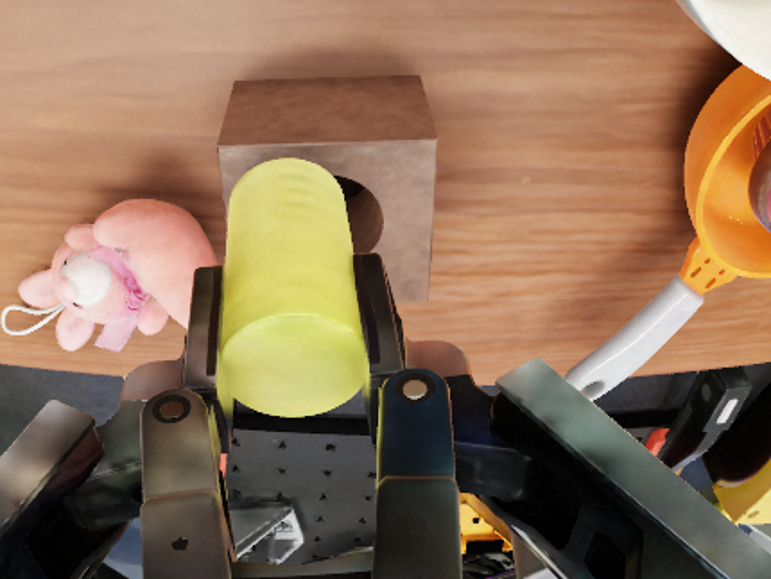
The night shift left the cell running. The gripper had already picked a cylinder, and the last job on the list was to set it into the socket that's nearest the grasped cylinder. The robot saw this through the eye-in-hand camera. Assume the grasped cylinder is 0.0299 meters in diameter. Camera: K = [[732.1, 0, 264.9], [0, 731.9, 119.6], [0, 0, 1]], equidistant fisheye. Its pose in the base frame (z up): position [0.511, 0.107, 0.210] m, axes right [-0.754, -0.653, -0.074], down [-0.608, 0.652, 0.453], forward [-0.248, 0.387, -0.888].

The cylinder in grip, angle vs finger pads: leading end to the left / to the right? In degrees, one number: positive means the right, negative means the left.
0
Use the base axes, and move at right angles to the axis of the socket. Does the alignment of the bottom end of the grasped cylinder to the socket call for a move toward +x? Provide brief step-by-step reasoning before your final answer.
Move to the right ≈ 10.7 mm, along [-0.76, -0.65, 0.00]
Move further from the camera ≈ 11.3 mm, along [-0.65, 0.76, 0.00]
x: 10.7 × -0.76 + 11.3 × -0.65 = -15.5 mm
Final answer: No
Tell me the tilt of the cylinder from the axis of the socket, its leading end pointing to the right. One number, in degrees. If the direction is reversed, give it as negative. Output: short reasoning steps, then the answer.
Leading end at [287, 206]
50 mm back along its center line: [293, 342]
If it were straight, that would be at [274, 342]
The difference has a component of 19.0 px to the right
At about 4.92 px/mm, that's 19.0 / 4.92 = 3.9 mm
Its rear end leans asin(3.9 / 50) = 4° that way, so its leading end points to the left
Final answer: -4
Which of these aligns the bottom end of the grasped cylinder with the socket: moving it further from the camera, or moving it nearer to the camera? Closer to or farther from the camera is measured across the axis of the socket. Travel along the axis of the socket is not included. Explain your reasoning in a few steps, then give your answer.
Leading end at [287, 206], socket at [326, 223]
Gap along the axis ≈ 9.2 mm
Pushed straight in, it lands at [288, 187]
Its miss has a component of 34.4 px nearer to the camera
Scale that way ≈ 3.03 px/mm
Offset = 34.4 / 3.03 = 11.4 mm
Final answer: Further
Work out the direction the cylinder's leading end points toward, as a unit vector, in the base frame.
[0.06, 0.05, -1.00]
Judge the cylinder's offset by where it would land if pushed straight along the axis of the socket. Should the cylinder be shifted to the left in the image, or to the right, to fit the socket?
It should be shifted to the right.
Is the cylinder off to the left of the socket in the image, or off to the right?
It's off to the left.
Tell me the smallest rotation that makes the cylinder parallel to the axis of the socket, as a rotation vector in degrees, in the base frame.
[-3, 3, 0]
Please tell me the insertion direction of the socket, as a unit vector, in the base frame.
[0.00, 0.00, -1.00]
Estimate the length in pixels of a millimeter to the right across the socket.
3.6
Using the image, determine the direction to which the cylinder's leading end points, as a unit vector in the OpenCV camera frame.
[0.00, -0.46, 0.89]
